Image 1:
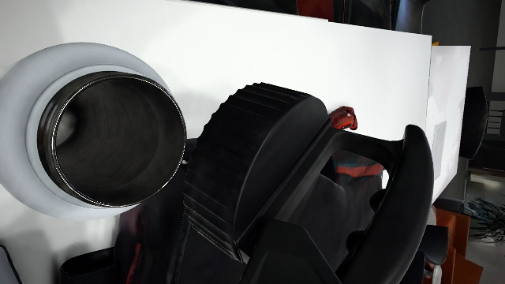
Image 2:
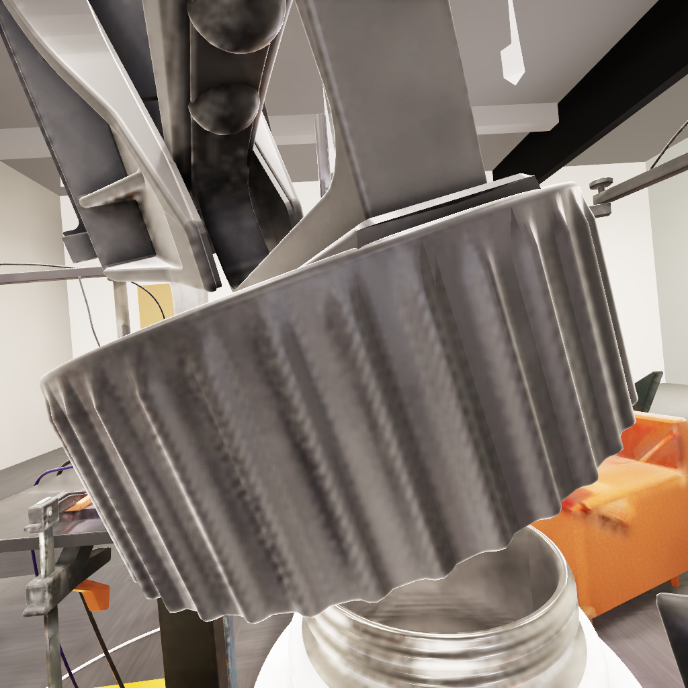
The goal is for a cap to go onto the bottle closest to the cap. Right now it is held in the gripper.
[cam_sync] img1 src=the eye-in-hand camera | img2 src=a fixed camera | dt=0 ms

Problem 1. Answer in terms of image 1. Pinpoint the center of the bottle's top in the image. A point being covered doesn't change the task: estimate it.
(129, 142)

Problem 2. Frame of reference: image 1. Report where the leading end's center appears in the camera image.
(243, 160)

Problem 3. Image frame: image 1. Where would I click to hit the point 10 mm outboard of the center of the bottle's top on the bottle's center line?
(140, 145)

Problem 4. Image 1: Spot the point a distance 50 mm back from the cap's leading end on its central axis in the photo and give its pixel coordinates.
(357, 214)

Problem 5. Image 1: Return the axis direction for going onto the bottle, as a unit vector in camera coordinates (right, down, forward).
[-0.70, -0.12, 0.70]

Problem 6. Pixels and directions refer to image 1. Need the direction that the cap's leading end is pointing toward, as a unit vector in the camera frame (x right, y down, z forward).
[-0.80, -0.33, 0.50]

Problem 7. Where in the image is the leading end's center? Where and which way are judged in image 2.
(367, 427)

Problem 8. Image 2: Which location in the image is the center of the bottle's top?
(428, 547)

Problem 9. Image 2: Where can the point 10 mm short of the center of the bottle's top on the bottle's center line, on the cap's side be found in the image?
(425, 504)

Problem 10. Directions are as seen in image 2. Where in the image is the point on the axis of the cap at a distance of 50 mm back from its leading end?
(246, 99)

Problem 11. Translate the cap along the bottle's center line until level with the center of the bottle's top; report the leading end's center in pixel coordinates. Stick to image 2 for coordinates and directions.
(385, 659)

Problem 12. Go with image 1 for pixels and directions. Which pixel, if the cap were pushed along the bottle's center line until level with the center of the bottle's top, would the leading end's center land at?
(196, 149)

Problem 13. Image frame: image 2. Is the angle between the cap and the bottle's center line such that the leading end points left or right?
Right

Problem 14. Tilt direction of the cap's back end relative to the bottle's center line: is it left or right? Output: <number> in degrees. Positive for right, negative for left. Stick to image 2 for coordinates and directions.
-14.6

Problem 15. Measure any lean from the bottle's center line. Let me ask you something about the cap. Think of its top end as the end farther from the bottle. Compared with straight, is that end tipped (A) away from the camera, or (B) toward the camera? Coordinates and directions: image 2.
B

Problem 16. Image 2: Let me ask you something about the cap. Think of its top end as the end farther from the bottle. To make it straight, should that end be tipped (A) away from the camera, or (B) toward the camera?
A

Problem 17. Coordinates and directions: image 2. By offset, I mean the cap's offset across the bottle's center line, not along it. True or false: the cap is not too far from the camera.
True

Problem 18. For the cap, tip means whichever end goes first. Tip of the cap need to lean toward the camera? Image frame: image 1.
No

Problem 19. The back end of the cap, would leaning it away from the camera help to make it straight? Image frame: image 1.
No
